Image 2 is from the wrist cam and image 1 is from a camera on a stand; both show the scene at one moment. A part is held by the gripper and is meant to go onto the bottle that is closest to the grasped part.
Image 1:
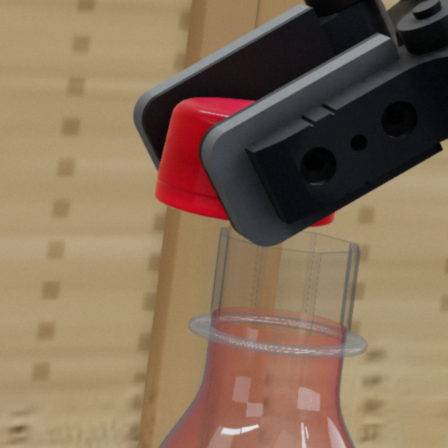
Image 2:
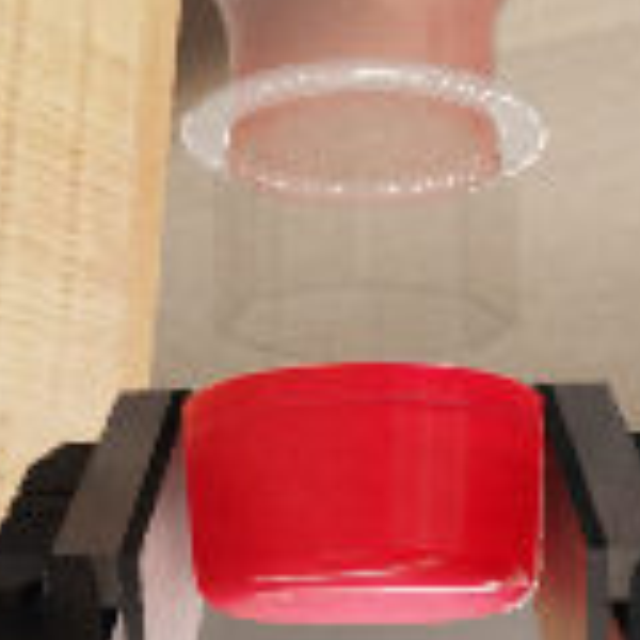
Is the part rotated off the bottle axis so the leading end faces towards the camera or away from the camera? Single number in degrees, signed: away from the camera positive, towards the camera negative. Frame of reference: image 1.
1

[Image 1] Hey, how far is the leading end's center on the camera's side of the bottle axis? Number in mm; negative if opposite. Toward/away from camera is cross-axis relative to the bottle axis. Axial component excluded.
2.8

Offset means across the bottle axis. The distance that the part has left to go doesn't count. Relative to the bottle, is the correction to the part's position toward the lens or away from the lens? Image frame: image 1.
Away from the lens

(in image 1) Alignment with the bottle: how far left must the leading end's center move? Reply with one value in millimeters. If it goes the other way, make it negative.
-8.6

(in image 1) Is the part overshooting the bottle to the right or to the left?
left

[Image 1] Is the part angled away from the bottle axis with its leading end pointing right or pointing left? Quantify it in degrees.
left, 1 degree
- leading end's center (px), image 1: (244, 209)
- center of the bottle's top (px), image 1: (289, 239)
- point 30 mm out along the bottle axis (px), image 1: (310, 71)
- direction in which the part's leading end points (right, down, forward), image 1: [-0.13, 0.98, 0.16]
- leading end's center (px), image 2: (362, 404)
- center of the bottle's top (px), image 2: (365, 326)
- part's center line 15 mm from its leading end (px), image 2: (366, 575)
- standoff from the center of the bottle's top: 4.8 mm
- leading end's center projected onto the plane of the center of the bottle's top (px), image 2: (362, 352)
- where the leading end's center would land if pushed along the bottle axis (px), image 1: (240, 236)

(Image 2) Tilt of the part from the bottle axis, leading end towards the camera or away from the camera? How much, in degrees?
away, 1 degree
